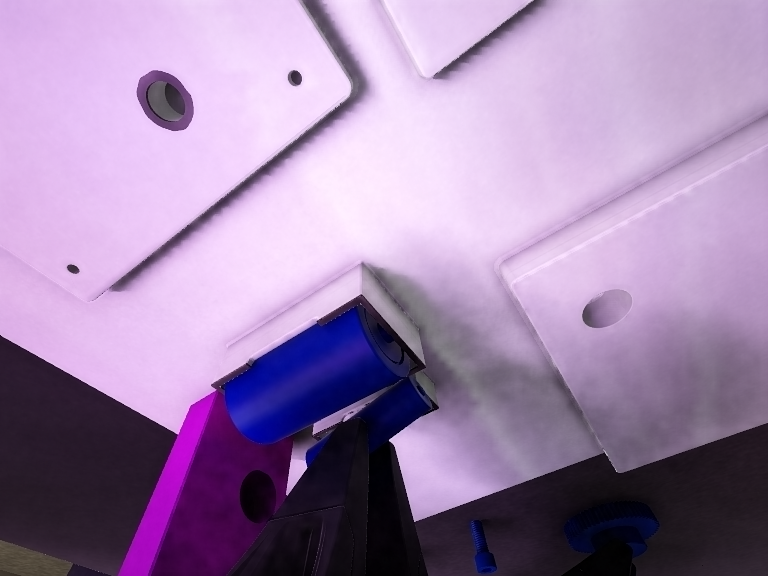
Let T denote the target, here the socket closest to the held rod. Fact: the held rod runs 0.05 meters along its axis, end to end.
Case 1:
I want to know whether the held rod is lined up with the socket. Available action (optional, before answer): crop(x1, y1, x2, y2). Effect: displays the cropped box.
crop(240, 316, 500, 576)
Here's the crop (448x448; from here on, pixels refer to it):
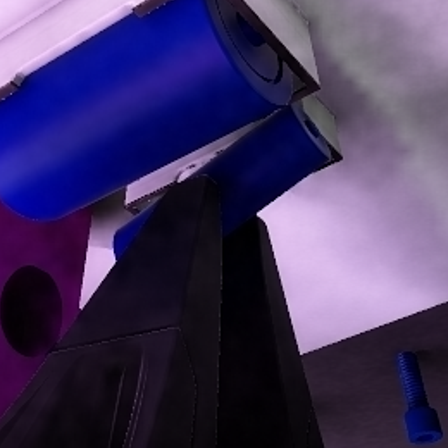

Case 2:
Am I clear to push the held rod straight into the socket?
No. Tilt the held rod's tail end 10.6 degrees toward the bottom of the picture and 8.0 degrees nearer to the camera, pivoting on its leading end. Then push it straight in.
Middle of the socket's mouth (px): [32, 309]
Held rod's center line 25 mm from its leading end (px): [221, 194]
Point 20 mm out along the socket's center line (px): [97, 279]
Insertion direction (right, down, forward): [-0.82, 0.50, 0.28]
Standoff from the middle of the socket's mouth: 30.3 mm
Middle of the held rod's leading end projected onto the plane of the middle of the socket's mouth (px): [32, 306]
